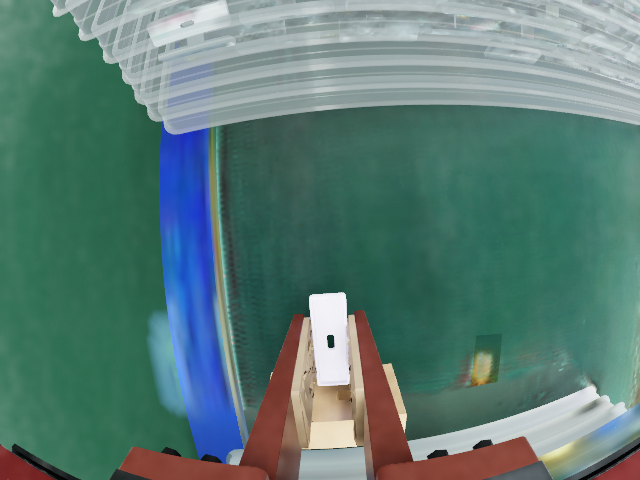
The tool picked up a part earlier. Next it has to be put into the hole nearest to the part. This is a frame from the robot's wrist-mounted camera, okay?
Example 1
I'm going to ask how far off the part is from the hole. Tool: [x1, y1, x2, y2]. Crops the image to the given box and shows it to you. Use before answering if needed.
[270, 240, 460, 430]
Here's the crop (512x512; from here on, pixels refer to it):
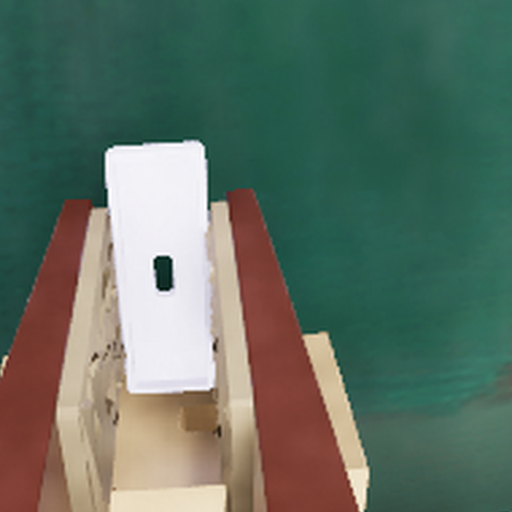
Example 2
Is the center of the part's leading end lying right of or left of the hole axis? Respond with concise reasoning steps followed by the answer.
Leading end at (172, 386), hole at (229, 415)
Gap along the axis ≈ 7.0 mm
Pushed straight in, it lands at (175, 420)
Its miss has a component of 54.4 px left
Scale that way ≈ 7.04 px/mm
Offset = 54.4 / 7.04 = 7.7 mm
Answer: Left
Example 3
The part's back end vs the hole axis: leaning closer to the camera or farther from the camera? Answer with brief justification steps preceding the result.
Leading end at (172, 386)
30 mm back along its center line: (157, 192)
If it were straight, that would be at (155, 201)
The difference has a component of 9.5 px farther from the camera
At about 3.95 px/mm, that's 9.5 / 3.95 = 2.4 mm
Its back end leans asin(2.4 / 30) = 5° that way, so its leading end points closer to the camera
Answer: Farther
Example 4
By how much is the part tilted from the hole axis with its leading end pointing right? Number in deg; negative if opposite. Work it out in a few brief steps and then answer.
Leading end at (172, 386)
30 mm back along its center line: (157, 192)
If it were straight, that would be at (155, 201)
The difference has a component of 2.5 px right
At about 8.22 px/mm, that's 2.5 / 8.22 = 0.3 mm
Its back end leans asin(0.3 / 30) = 1° that way, so its leading end points left
Answer: -1
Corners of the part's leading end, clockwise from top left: (129, 381), (215, 376), (216, 390), (128, 395)
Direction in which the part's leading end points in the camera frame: [0.08, 0.98, 0.19]
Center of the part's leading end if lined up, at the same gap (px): (228, 380)
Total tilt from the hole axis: 5 degrees
